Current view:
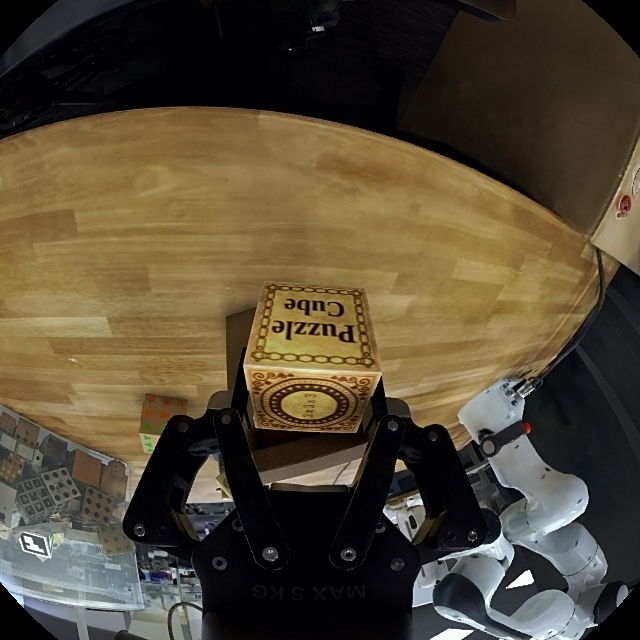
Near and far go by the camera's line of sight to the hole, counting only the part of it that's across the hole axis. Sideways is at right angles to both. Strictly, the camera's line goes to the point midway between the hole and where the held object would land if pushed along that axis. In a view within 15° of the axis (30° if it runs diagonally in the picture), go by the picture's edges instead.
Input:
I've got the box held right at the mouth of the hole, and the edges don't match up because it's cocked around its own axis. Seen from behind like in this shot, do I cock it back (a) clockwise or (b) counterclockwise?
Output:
b
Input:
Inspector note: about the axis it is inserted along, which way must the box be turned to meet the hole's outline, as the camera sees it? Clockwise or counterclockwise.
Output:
counterclockwise
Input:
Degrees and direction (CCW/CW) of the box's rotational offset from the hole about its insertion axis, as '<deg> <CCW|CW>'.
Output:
14 CW
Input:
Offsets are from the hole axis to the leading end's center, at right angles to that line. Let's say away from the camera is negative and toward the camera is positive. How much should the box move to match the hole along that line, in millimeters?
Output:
-8 mm
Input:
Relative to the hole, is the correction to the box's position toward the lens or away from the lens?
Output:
Away from the lens
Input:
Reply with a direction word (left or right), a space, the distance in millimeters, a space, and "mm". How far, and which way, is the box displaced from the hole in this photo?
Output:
right 15 mm
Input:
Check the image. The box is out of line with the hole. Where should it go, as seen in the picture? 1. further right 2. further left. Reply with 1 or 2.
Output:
2
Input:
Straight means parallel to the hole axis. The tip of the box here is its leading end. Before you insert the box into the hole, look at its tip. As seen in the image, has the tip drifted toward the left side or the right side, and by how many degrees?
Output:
The left side, 15 degrees
